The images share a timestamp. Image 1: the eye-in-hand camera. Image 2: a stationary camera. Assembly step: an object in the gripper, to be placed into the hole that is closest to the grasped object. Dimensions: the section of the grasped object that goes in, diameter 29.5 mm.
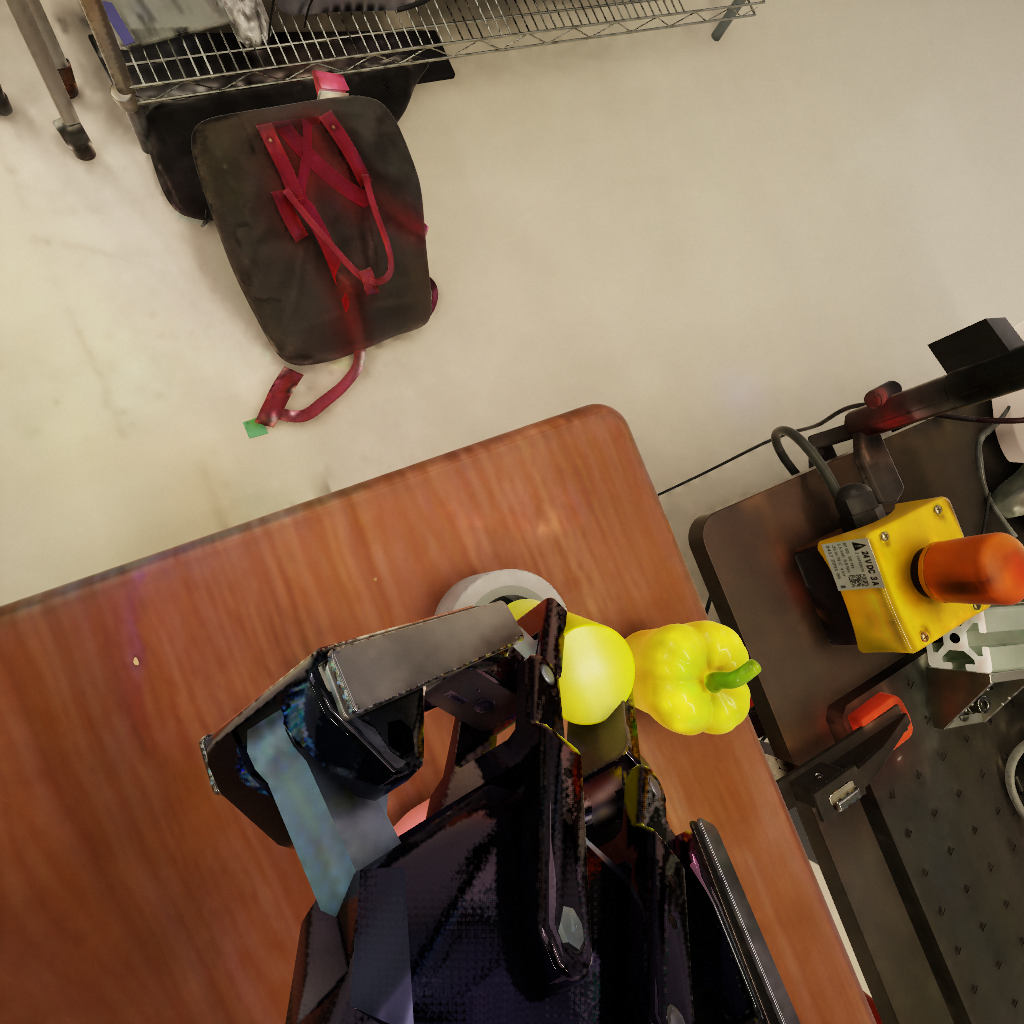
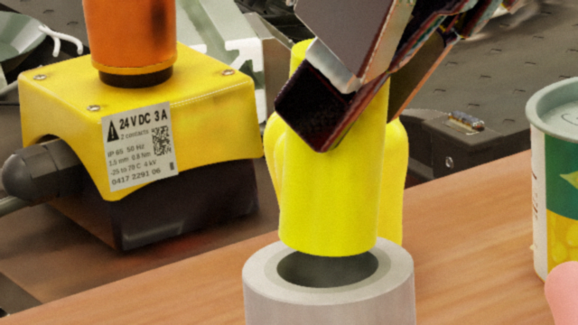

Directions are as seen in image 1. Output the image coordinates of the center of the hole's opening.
(512, 633)

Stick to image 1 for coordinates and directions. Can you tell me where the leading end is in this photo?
(525, 636)

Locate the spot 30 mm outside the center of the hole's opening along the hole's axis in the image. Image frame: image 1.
(537, 637)

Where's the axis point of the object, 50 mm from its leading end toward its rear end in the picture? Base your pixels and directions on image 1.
(579, 667)

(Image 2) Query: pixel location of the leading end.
(327, 238)

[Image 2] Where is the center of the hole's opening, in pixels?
(327, 266)

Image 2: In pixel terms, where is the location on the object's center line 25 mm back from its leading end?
(333, 159)

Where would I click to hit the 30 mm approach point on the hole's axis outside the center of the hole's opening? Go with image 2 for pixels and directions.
(322, 173)

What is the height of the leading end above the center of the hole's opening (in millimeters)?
7.6 mm

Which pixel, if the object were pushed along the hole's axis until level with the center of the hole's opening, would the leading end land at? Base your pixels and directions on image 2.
(328, 261)

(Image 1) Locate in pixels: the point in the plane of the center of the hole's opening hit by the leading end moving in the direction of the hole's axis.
(519, 635)

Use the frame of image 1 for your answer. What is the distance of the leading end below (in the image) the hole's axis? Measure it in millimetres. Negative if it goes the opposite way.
+0.4

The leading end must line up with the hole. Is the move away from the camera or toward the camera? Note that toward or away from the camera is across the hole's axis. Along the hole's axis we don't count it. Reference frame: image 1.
toward

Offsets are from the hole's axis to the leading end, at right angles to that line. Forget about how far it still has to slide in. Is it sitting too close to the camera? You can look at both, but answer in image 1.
No

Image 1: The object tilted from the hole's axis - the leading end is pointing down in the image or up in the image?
up

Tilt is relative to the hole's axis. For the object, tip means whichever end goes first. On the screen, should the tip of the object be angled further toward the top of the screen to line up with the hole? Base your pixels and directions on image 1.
No

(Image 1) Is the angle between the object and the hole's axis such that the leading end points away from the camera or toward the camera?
toward

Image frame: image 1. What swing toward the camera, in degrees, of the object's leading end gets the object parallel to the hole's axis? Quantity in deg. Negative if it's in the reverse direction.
-2
